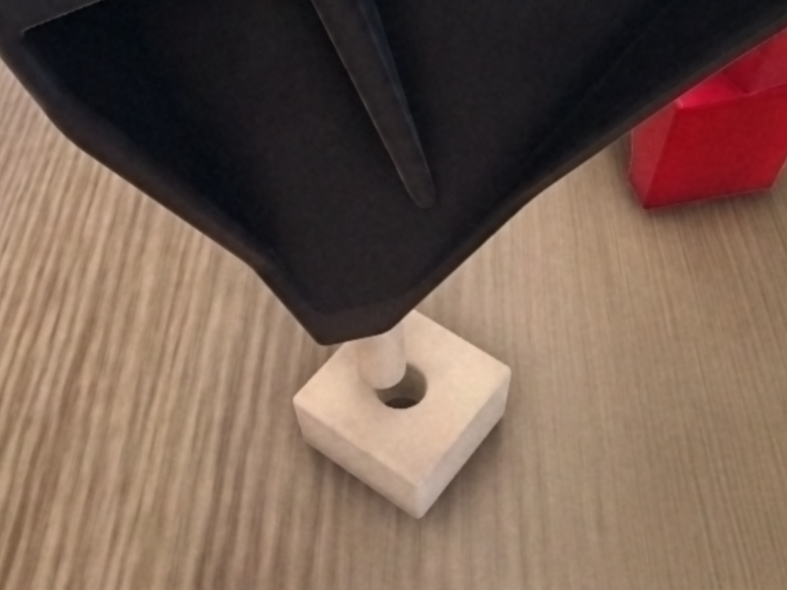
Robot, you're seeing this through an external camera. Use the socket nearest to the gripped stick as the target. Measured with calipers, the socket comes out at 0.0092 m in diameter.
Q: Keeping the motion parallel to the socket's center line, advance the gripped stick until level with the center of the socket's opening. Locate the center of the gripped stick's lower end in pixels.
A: [381, 373]
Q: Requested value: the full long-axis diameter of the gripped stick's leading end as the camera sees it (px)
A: 49 px
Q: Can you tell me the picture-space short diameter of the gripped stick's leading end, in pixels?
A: 41 px
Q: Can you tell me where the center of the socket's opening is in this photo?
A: [400, 384]
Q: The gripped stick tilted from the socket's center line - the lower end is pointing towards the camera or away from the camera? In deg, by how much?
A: towards, 1 degree
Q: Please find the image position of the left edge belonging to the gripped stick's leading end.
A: [356, 370]
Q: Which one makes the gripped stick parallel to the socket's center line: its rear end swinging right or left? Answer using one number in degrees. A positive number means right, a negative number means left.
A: 0
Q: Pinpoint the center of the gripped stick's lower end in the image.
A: [381, 368]
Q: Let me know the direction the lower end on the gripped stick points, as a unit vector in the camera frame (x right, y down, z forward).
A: [0.13, 0.56, 0.82]
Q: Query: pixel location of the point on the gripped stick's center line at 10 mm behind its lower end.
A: [378, 338]
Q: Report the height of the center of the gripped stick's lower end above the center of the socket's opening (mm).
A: 1.7 mm
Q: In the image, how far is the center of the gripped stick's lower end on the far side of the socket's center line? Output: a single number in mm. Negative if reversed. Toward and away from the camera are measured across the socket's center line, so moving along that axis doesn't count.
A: 2.6
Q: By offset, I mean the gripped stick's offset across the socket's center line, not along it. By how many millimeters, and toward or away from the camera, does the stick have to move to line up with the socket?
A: 2.6 mm toward the camera.
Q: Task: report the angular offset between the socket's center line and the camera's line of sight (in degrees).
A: 30 degrees
